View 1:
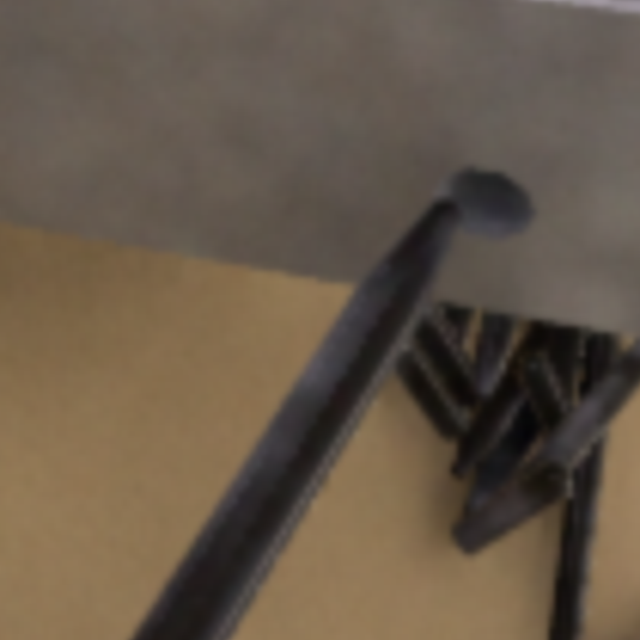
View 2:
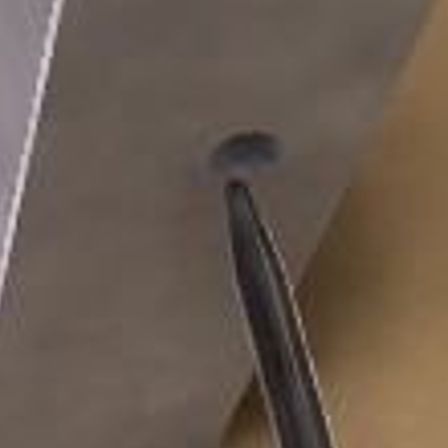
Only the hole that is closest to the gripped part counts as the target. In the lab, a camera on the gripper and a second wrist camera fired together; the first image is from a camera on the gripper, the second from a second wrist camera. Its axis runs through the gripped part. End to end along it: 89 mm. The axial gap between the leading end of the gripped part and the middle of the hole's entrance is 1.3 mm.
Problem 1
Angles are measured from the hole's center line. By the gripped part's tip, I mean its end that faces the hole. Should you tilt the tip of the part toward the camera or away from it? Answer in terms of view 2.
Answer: away
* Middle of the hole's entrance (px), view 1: (484, 204)
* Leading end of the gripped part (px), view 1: (451, 203)
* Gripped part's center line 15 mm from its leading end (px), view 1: (340, 382)
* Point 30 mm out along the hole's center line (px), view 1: (377, 609)
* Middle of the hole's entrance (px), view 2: (246, 155)
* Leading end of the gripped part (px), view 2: (233, 180)
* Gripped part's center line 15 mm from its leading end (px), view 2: (276, 336)
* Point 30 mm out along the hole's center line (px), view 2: (331, 445)
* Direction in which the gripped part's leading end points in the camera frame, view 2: [-0.27, -0.96, 0.10]
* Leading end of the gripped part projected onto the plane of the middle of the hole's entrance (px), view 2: (230, 169)
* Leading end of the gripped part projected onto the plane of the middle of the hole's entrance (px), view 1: (455, 188)

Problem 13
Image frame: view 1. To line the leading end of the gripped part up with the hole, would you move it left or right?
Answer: Right

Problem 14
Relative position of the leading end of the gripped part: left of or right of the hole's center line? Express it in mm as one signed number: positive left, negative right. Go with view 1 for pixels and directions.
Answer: 2.2
